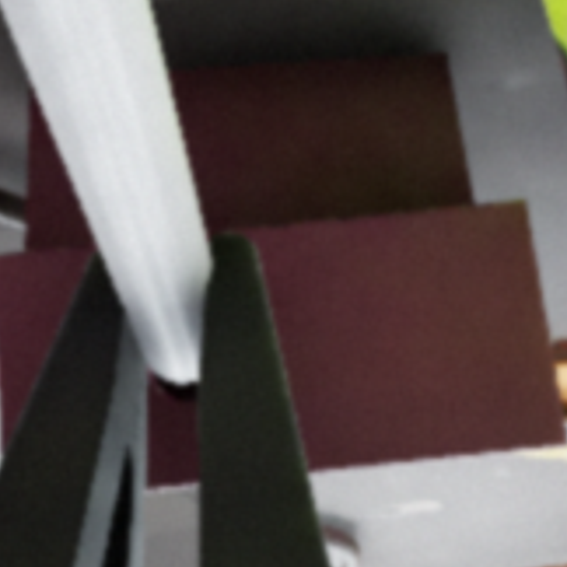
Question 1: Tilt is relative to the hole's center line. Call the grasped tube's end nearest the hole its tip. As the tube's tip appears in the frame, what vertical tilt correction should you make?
Tip tilted up

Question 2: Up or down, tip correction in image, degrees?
Up 15°

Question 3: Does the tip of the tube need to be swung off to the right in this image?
No.

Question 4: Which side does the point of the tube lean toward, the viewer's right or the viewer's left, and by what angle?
The viewer's right, 5°
